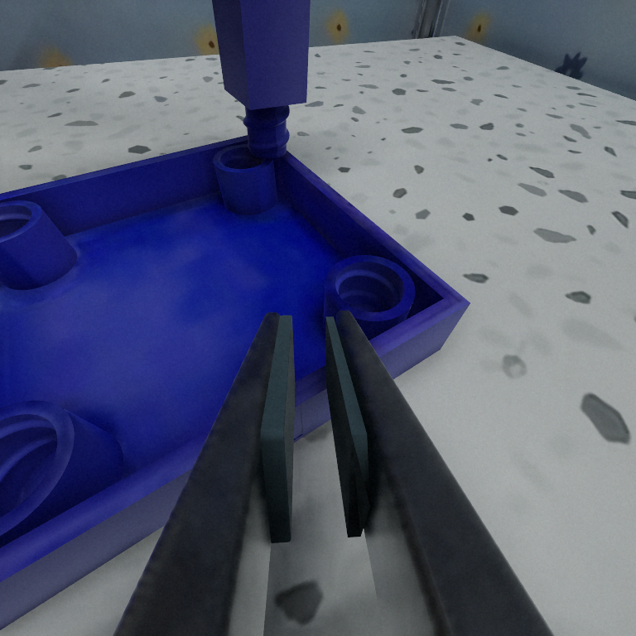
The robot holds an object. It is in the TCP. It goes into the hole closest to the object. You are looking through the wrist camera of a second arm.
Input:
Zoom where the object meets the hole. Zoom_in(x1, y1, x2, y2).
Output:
zoom_in(140, 0, 410, 270)
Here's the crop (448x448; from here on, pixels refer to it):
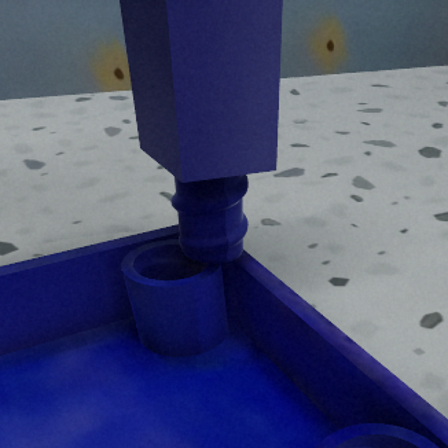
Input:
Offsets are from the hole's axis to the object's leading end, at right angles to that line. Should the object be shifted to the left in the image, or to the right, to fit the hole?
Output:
It should be shifted to the left.
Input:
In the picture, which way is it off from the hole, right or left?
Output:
right
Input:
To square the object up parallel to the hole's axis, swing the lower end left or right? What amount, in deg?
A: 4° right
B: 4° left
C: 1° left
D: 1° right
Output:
A
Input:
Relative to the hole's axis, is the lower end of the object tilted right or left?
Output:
Left
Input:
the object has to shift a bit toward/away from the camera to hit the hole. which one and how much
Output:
toward, 2.5 mm
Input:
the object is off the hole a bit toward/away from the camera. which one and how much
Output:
away, 2.5 mm
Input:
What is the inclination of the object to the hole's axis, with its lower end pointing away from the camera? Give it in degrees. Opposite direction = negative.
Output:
-1
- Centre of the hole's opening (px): [171, 261]
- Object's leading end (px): [212, 250]
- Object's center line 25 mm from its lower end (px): [207, 161]
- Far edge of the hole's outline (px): [169, 244]
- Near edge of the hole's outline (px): [173, 280]
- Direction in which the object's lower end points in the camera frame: [-0.07, 0.62, 0.78]
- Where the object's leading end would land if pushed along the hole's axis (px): [212, 255]
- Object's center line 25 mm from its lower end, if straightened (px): [202, 161]
